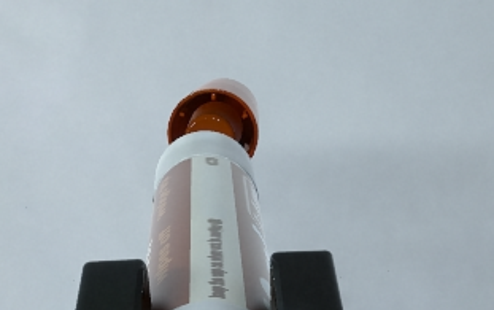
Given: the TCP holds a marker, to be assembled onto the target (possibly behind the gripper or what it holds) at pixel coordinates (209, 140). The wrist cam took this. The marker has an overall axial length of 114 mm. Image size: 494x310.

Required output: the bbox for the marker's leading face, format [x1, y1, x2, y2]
[155, 130, 254, 226]
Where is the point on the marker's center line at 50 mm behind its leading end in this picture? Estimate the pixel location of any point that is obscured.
[207, 276]
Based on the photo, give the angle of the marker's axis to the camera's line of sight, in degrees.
15.4°
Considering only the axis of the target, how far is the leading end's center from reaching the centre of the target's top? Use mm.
Hard to tell from nearly end-on: roughly 3 to 27 mm. A side view would help.
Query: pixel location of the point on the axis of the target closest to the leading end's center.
[195, 166]
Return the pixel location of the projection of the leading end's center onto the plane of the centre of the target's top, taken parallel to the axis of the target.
[218, 151]
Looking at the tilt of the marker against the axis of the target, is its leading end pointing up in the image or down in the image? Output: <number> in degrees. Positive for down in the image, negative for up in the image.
-1.2
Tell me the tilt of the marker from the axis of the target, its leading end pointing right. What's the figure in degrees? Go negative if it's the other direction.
-7.2
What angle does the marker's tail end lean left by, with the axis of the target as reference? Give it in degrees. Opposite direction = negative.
-7.2
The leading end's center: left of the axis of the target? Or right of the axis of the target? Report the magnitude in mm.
right, 1.7 mm
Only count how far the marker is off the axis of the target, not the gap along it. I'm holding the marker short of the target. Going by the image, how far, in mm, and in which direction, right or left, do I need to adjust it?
1.7 mm, left
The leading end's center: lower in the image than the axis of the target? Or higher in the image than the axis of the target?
lower
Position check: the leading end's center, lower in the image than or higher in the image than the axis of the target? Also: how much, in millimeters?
lower, 2.3 mm
